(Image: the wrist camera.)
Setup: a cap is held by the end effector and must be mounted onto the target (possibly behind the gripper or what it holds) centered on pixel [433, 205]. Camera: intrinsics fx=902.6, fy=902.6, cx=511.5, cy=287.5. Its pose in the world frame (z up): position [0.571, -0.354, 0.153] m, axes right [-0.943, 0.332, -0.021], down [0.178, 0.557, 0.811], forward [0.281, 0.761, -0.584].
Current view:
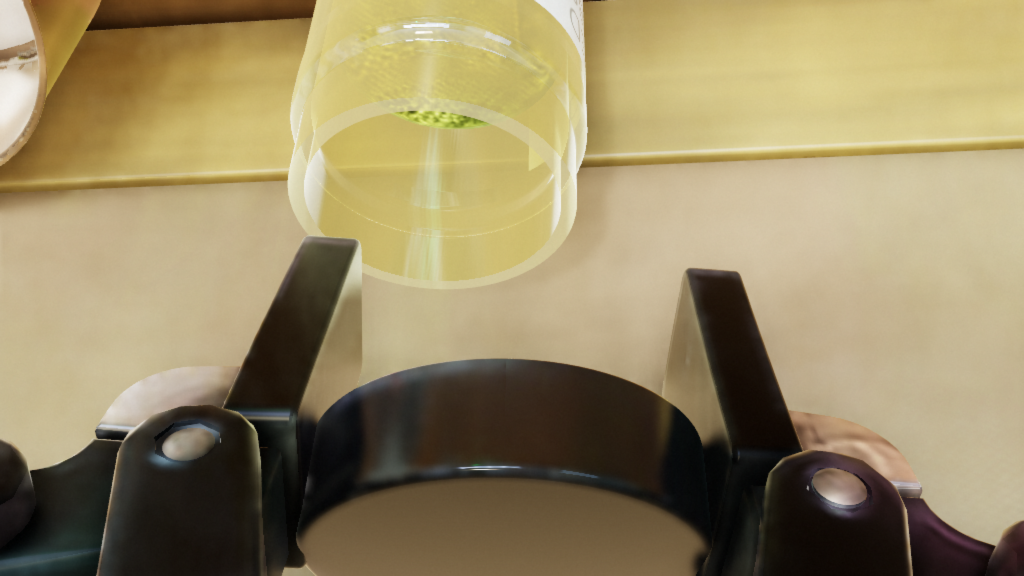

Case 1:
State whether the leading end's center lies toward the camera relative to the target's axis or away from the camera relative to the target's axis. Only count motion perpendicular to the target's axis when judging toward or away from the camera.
away
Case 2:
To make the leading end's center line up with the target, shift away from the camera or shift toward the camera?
toward
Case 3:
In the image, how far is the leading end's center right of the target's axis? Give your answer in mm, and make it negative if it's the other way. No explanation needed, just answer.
+10.9
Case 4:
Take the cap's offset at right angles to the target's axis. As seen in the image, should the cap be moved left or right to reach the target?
Left
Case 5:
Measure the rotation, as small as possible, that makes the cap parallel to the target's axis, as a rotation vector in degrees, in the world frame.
[-1, 0, 0]
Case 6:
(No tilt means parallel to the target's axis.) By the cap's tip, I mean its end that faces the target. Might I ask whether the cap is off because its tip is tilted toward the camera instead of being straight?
No
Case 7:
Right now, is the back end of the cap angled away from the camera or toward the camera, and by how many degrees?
Toward the camera, 2 degrees
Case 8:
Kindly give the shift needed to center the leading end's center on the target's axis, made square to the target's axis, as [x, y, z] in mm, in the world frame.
[8.9, -7.0, 0.0]
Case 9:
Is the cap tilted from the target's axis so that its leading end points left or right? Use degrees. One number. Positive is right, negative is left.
0
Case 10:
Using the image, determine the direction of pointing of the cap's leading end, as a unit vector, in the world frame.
[0.01, 0.03, -1.00]
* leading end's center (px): (506, 461)
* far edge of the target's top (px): (433, 289)
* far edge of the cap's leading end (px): (495, 535)
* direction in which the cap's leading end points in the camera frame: [0.02, -0.80, 0.61]
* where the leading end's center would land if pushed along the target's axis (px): (513, 224)
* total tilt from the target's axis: 2°
